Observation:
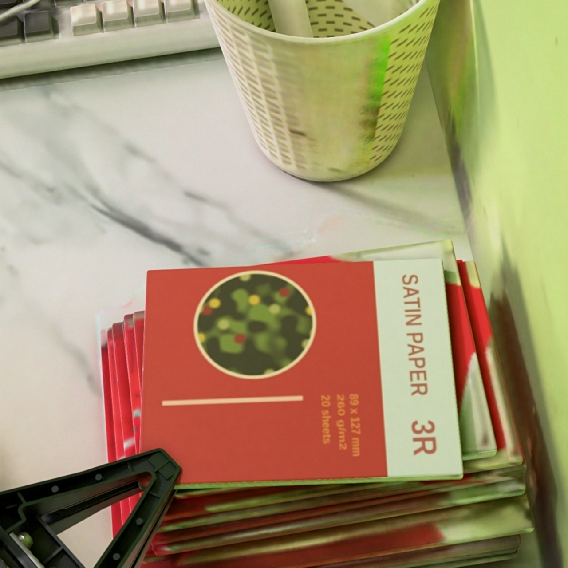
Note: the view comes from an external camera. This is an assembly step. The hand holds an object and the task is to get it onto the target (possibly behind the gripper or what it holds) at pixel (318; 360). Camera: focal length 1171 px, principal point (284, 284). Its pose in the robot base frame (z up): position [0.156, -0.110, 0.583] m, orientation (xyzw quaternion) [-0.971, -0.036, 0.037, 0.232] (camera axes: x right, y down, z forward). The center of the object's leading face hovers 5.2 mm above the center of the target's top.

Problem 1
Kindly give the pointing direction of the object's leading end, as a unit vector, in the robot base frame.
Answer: [-0.01, -0.02, -1.00]
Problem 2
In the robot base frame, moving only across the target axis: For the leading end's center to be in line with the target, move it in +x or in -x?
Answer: +x
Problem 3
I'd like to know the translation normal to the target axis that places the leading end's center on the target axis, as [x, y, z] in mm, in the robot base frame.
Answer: [8.7, 9.1, 0.0]
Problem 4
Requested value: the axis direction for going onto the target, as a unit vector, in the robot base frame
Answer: [0.00, 0.00, -1.00]
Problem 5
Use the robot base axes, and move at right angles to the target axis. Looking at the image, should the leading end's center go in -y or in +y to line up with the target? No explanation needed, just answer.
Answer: +y
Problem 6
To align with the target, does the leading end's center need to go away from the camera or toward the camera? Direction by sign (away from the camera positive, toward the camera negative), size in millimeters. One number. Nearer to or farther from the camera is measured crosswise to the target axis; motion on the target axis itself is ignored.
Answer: 7.6
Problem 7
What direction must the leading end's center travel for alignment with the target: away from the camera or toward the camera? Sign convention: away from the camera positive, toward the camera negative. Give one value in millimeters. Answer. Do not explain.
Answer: 7.6
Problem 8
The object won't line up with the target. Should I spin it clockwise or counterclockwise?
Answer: Spin it 6° counterclockwise.
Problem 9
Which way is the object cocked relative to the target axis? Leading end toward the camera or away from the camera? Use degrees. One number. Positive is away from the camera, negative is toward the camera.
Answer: -1
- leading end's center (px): (297, 373)
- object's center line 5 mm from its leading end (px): (297, 368)
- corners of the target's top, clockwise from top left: (154, 277), (452, 236), (498, 450), (172, 495)
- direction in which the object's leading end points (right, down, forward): [0.04, 0.47, 0.88]
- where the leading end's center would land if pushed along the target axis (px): (298, 377)
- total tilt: 1°
